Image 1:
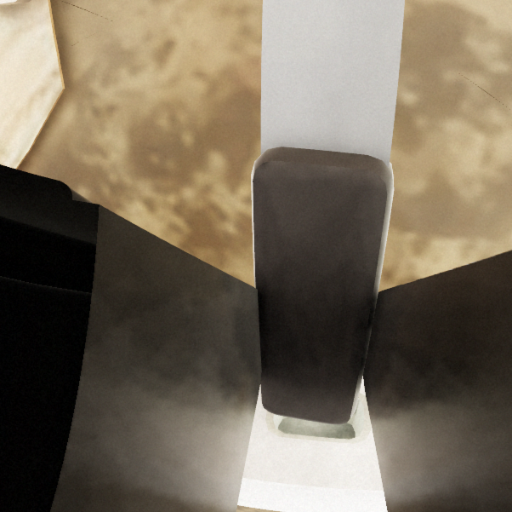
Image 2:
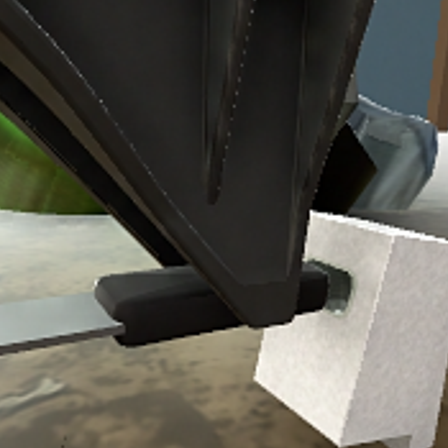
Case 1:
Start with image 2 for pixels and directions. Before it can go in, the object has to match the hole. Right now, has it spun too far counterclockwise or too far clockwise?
clockwise
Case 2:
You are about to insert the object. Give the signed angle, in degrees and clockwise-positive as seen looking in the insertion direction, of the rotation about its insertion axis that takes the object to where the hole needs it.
-5°
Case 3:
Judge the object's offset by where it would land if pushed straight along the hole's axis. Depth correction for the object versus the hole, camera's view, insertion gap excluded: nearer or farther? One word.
farther
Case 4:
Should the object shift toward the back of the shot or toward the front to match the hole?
Toward the back
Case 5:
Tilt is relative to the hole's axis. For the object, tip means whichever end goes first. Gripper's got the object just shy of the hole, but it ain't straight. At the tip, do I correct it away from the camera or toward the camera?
Away
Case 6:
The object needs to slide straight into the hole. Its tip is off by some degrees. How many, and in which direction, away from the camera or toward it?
2 degrees, toward the camera.
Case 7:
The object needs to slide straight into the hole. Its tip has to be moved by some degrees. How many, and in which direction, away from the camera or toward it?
2 degrees, away from the camera.
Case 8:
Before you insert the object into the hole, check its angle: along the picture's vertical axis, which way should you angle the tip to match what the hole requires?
Down
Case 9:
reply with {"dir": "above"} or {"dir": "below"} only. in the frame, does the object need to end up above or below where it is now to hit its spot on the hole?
{"dir": "below"}
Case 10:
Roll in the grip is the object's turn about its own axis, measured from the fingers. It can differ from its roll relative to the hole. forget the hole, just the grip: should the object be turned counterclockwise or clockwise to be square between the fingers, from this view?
counterclockwise
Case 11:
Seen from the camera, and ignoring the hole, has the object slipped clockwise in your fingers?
Yes
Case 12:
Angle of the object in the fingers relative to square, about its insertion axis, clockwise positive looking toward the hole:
+10°
